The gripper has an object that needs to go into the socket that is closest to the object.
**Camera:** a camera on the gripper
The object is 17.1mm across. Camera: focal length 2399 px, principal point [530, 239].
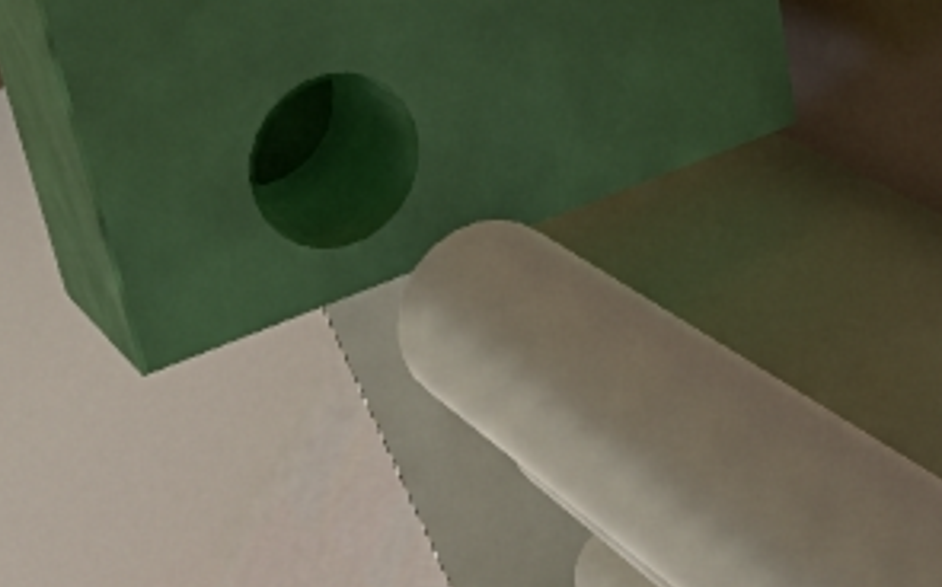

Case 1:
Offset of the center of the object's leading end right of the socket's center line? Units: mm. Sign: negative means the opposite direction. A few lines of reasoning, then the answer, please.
Leading end at [485, 312], socket at [335, 161]
Gap along the axis ≈ 31.6 mm
Pushed straight in, it lands at [346, 210]
Its miss has a component of 9.6 px right
Scale that way ≈ 9.4 px/mm
Offset = 9.6 / 9.4 = 1.0 mm
=> 1.0
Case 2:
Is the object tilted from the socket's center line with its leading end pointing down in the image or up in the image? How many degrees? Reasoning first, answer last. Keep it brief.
Leading end at [485, 312]
50 mm back along its center line: [797, 532]
If it were straight, that would be at [792, 537]
The difference has a component of 4.5 px up in the image
At about 12.62 px/mm, that's 4.5 / 12.62 = 0.4 mm
Its tail end leans asin(0.4 / 50) = 0° that way
=> 0 degrees
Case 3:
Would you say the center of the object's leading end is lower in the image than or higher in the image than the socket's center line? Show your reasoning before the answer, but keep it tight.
Leading end at [485, 312], socket at [335, 161]
Gap along the axis ≈ 31.6 mm
Pushed straight in, it lands at [346, 210]
Its miss has a component of 50.5 px down in the image
Scale that way ≈ 9.54 px/mm
Offset = 50.5 / 9.54 = 5.3 mm
=> Lower
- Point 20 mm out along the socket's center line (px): [419, 220]
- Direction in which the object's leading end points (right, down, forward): [-0.46, -0.29, 0.84]
